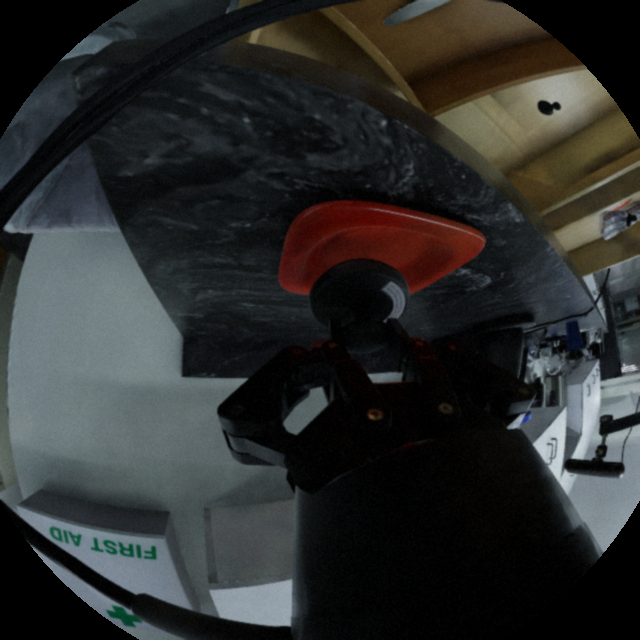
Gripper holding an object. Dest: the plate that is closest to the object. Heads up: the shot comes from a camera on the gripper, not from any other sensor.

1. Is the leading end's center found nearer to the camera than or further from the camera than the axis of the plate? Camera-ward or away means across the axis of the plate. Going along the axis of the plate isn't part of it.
nearer
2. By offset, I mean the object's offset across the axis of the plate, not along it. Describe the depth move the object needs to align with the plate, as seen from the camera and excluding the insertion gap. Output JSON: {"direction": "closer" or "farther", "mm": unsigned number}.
{"direction": "farther", "mm": 7.4}
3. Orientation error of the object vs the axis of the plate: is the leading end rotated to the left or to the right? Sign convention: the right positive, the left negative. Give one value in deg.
-4
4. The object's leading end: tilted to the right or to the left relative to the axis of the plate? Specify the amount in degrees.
4 degrees left
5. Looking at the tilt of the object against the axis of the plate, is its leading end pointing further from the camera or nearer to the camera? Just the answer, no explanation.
further
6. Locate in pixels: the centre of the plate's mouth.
(375, 270)
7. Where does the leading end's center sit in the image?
(358, 292)
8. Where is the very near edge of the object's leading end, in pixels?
(352, 259)
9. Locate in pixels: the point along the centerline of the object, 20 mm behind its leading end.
(361, 312)
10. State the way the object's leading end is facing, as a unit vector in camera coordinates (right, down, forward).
[-0.01, -0.79, 0.61]
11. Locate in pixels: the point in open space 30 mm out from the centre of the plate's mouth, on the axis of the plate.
(379, 305)
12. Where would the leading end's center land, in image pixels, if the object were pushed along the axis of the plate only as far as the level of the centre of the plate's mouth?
(356, 268)
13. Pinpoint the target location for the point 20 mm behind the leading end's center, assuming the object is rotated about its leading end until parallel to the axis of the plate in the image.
(360, 317)
